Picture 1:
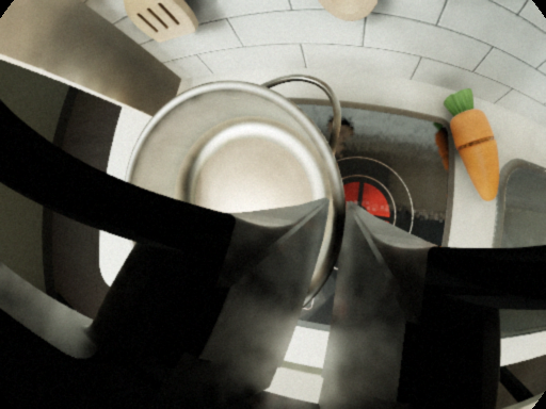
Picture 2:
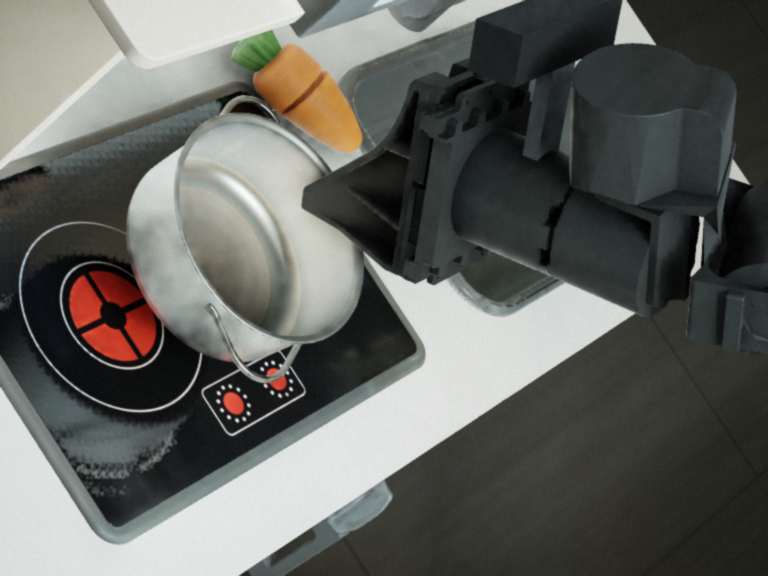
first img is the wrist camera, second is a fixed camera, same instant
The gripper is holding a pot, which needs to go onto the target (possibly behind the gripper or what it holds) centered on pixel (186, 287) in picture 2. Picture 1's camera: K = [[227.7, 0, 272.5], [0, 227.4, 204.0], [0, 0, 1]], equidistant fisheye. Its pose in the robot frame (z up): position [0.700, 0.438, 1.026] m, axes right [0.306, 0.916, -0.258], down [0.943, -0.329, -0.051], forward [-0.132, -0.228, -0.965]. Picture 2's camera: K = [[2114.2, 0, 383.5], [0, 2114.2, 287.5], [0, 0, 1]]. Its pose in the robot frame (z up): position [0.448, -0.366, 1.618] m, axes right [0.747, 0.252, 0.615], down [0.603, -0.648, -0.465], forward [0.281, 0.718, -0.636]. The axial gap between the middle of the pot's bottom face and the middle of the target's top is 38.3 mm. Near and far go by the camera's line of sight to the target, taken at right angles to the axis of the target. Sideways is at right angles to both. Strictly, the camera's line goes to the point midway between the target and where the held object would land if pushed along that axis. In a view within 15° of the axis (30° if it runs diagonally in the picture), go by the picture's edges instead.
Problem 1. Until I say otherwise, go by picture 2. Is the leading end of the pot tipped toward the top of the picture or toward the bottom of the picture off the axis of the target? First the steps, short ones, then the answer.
Leading end at (206, 263)
50 mm back along its center line: (269, 228)
If it were straight, that would be at (263, 215)
The difference has a component of 13.9 px toward the bottom of the picture
At about 2.04 px/mm, that's 13.9 / 2.04 = 6.8 mm
Its rear end leans asin(6.8 / 50) = 8° that way, so its leading end points toward the top of the picture
Final answer: Up

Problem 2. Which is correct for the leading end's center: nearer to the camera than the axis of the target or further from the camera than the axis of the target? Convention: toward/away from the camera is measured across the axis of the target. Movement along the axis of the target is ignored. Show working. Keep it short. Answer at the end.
Leading end at (206, 263), target at (186, 287)
Gap along the axis ≈ 38.3 mm
Pushed straight on, it lands at (164, 298)
Its miss has a component of 23.9 px nearer to the camera
Scale that way ≈ 1.33 px/mm
Offset = 23.9 / 1.33 = 18.0 mm
Final answer: Nearer
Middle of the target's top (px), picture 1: (286, 208)
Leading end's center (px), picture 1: (247, 202)
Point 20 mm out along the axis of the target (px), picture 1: (281, 207)
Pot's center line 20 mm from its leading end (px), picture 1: (234, 205)
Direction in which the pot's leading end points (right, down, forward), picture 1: [0.29, -0.09, 0.95]
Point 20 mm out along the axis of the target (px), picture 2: (208, 269)
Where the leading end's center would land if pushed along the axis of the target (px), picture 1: (265, 205)
